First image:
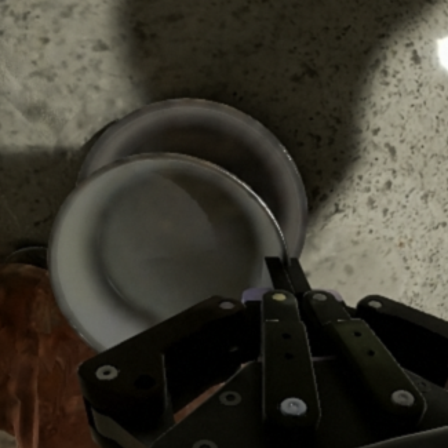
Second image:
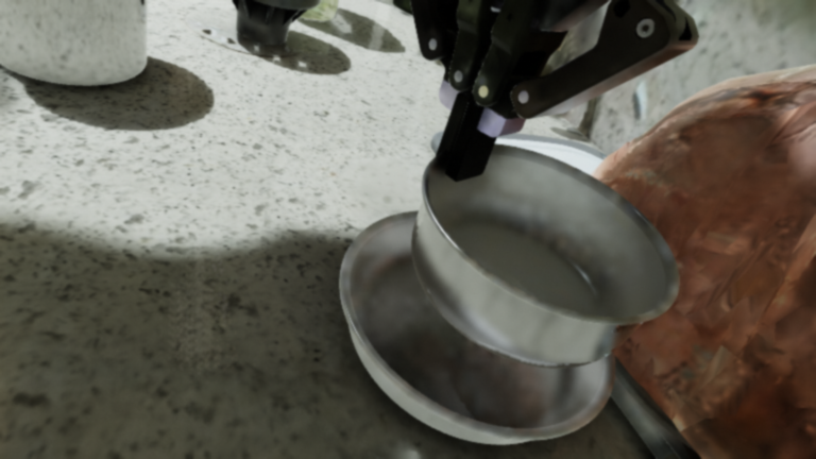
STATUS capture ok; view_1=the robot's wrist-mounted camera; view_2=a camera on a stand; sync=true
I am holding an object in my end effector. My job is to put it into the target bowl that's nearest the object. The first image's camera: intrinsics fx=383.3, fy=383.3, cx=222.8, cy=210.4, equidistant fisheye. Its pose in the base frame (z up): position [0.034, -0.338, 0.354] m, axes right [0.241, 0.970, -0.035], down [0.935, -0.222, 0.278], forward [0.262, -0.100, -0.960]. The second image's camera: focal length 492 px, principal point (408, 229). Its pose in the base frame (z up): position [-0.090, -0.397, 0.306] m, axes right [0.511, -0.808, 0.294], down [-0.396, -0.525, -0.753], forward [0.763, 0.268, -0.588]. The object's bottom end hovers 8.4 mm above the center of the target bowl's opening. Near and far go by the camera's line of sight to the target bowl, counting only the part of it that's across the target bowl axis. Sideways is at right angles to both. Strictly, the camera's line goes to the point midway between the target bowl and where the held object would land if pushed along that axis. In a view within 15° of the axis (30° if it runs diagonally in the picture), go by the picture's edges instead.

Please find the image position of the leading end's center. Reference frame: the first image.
(177, 248)
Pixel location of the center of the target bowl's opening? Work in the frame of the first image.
(186, 222)
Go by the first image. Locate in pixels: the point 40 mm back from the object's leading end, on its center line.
(164, 279)
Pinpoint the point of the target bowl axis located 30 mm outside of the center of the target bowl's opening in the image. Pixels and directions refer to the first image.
(178, 242)
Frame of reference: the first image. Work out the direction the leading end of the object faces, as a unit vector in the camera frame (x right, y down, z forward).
[0.03, -0.25, 0.97]
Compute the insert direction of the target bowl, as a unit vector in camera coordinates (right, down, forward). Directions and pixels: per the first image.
[0.04, -0.28, 0.96]
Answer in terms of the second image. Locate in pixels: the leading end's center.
(510, 284)
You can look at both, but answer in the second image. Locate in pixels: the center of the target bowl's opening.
(481, 299)
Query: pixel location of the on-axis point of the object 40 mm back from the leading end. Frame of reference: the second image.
(548, 220)
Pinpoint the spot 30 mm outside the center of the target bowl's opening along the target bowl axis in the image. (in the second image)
(508, 253)
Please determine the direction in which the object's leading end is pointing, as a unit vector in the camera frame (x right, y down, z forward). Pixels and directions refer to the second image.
[-0.27, 0.75, 0.61]
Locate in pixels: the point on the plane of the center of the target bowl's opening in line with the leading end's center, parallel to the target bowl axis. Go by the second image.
(502, 296)
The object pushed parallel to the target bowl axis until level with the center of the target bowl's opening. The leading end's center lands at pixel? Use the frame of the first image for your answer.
(179, 243)
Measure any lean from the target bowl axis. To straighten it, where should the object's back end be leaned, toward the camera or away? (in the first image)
It should be leaned away from the camera.
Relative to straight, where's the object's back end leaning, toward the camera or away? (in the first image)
It's leaning toward the camera.
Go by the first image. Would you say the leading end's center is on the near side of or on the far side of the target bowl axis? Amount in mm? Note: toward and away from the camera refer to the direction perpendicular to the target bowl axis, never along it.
Far side, 12.7 mm
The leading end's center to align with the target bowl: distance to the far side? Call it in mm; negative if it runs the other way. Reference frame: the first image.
-12.7
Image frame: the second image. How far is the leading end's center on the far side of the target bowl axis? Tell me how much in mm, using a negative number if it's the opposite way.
+10.1
